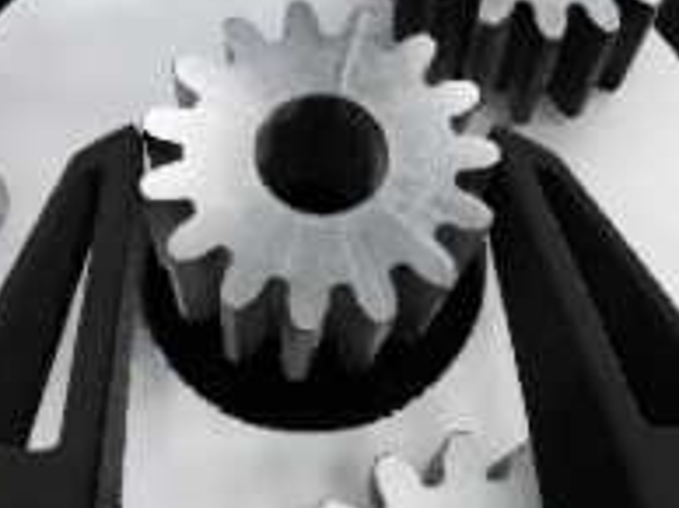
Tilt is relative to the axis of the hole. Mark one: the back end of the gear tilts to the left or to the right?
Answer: right
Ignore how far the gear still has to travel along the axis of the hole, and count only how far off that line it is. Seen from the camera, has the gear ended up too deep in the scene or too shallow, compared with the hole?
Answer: Too deep
